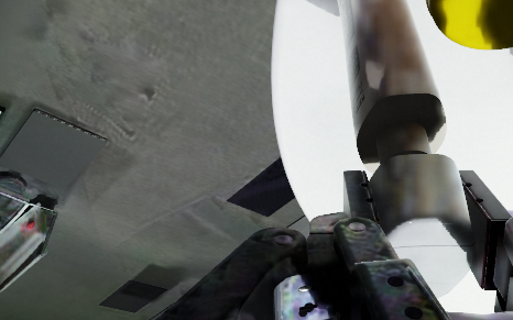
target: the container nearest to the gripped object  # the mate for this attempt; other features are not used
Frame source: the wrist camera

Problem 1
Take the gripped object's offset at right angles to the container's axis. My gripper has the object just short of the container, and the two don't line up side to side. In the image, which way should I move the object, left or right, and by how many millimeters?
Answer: Right, 1.6 mm
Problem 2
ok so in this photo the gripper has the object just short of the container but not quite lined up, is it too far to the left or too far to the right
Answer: too far to the left
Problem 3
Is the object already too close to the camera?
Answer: Yes
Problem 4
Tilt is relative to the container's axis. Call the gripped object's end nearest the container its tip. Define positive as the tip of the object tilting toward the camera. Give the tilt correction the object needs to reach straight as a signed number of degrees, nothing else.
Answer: 5.4
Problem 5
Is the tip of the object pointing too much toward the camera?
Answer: No
